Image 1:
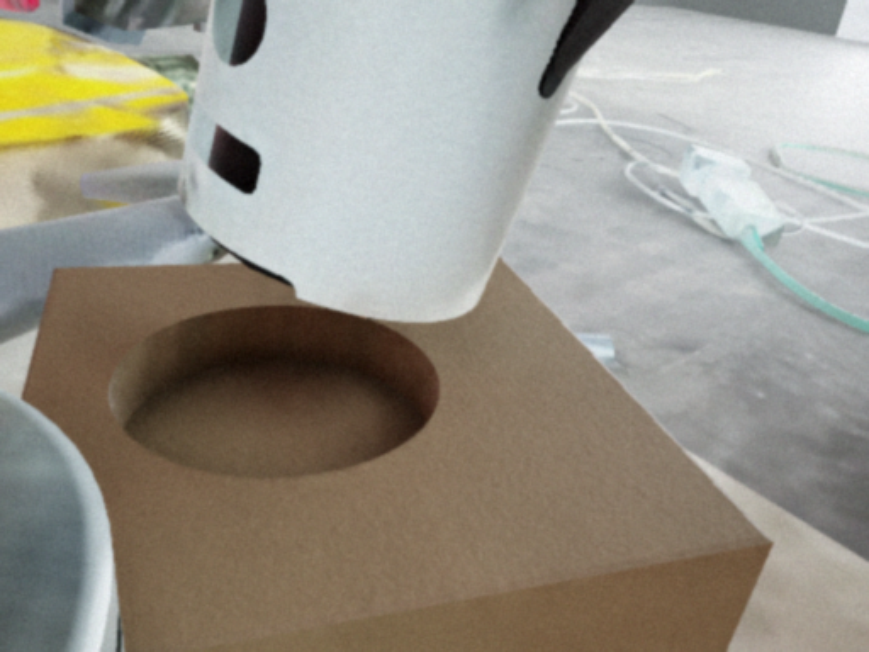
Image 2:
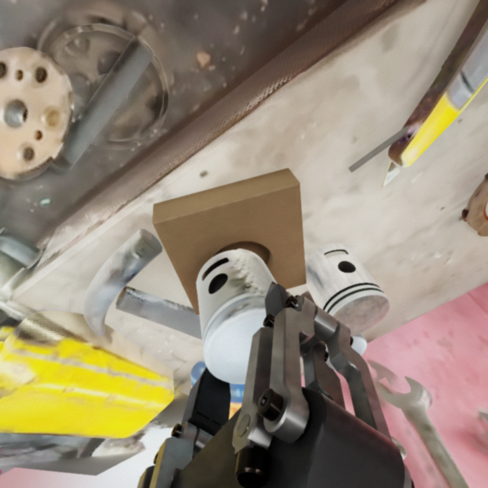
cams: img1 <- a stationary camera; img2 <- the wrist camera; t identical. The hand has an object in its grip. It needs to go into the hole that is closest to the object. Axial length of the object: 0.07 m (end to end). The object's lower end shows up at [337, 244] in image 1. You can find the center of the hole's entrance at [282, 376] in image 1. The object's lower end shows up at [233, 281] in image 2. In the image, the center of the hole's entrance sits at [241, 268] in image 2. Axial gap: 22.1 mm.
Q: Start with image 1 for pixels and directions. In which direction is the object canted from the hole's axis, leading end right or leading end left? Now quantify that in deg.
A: Left, 12°

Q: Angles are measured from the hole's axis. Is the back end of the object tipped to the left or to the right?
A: right

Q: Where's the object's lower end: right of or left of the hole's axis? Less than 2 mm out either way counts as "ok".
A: Right

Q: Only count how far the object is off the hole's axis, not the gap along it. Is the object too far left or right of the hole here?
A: right

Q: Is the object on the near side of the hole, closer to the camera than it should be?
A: No

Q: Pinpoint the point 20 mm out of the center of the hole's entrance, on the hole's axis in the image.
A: [284, 277]

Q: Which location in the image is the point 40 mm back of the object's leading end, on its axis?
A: [400, 21]

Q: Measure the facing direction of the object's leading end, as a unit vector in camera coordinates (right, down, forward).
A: [-0.31, 0.84, 0.44]

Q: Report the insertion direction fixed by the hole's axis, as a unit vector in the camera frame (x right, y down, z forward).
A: [-0.11, 0.88, 0.47]

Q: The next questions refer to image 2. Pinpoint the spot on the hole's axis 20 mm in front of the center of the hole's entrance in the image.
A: [246, 285]

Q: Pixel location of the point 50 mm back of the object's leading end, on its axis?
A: [248, 326]

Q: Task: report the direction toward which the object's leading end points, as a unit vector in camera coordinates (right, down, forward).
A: [-0.21, -0.44, 0.87]

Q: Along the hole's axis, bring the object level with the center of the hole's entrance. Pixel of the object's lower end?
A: [228, 262]

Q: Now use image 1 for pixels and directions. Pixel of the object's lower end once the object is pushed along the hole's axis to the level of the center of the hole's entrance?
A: [331, 348]

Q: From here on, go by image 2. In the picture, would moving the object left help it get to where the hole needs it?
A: No

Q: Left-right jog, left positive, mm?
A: -9.2 mm
